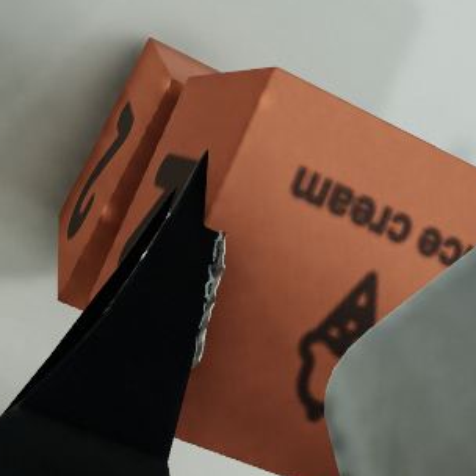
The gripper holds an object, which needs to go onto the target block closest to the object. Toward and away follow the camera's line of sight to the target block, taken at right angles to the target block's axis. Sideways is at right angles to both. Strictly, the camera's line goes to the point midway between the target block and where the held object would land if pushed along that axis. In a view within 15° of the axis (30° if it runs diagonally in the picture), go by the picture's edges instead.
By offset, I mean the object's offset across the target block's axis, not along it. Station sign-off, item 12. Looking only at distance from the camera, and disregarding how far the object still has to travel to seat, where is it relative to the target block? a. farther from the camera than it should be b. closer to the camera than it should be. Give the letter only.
b
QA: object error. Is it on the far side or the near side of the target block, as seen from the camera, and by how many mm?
Near side, 1 mm
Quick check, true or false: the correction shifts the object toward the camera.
False
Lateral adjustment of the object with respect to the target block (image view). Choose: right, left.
Left
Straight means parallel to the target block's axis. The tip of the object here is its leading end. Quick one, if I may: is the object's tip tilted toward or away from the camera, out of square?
Away
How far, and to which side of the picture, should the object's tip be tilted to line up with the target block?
11° to the right
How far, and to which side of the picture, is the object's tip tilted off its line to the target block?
11° to the left
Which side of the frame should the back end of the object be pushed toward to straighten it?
Left
